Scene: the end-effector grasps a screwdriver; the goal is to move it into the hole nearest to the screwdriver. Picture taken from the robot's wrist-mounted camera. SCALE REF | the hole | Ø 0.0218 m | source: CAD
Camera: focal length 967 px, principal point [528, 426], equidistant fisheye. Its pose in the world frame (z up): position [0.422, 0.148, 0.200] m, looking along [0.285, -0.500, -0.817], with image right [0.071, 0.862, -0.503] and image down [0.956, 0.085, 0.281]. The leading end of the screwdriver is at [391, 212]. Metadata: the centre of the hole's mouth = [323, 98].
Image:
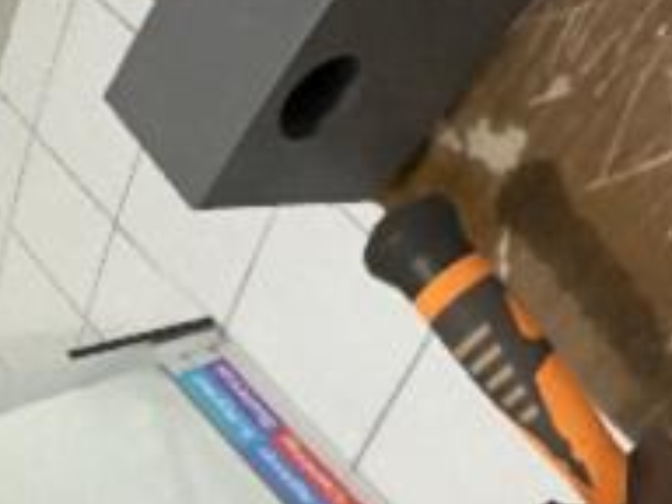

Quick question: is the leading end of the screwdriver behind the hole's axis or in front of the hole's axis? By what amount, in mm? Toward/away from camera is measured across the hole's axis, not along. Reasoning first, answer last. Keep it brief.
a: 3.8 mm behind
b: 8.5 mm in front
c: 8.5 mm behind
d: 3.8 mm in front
Leading end at [391, 212], hole at [323, 98]
Gap along the axis ≈ 30.2 mm
Pushed straight in, it lands at [297, 109]
Its miss has a component of 9.8 px toward the viewer
Scale that way ≈ 2.6 px/mm
Offset = 9.8 / 2.6 = 3.8 mm
Final answer: d

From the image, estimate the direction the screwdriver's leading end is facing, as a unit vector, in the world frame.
[-0.79, -0.61, 0.09]

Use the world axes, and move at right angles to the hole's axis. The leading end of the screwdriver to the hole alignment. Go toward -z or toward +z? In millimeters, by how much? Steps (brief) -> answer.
Move to the right ≈ 5.3 mm, along [-0.61, 0.61, -0.51]
Move away from the viewer ≈ 3.8 mm, along [0.36, -0.36, -0.86]
z: 5.3 × -0.51 + 3.8 × -0.86 = -6.0 mm
Final answer: 6.0 mm -z

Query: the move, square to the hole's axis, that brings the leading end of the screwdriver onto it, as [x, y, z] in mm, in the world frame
[-1.8, 1.9, -5.9]

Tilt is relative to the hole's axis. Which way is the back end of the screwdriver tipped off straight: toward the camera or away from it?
The back end is tipped away from the camera.

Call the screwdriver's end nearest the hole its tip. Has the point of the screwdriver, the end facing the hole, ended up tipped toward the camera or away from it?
Toward the camera

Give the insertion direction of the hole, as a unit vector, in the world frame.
[-0.71, -0.70, 0.00]

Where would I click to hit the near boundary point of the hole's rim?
[304, 76]

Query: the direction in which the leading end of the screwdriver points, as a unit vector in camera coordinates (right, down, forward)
[-0.62, -0.78, 0.01]

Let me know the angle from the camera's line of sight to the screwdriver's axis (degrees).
75
